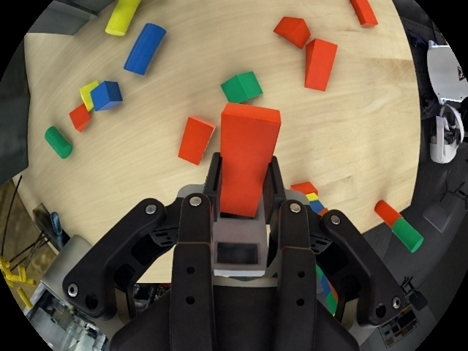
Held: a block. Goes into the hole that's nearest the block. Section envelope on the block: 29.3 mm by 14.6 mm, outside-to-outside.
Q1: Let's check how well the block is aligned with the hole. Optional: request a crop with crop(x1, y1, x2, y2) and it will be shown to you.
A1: crop(170, 110, 310, 250)
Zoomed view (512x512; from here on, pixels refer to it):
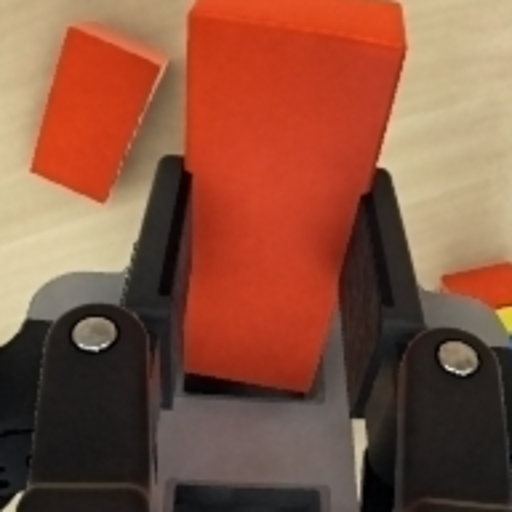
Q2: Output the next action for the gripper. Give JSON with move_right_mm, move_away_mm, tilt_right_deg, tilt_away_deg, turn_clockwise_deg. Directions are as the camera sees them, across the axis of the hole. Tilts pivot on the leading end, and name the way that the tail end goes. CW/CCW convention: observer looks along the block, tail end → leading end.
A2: {"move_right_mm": 0.2, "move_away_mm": -0.1, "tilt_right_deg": 1, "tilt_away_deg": -2, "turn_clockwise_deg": -8}
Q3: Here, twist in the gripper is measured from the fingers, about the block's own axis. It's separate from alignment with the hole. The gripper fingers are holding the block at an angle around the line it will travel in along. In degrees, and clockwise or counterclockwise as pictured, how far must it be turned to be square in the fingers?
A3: 7 degrees, counterclockwise
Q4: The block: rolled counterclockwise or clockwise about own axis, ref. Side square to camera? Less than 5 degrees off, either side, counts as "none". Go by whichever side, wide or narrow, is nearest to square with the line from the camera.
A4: none
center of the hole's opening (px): [249, 365]
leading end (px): [250, 358]
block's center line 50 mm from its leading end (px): [273, 204]
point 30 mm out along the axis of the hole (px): [264, 291]
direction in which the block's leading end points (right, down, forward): [-0.06, 0.68, 0.73]
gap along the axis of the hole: 3.4 mm
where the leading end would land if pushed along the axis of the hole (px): [249, 365]
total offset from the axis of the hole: 0.2 mm
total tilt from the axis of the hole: 2 degrees
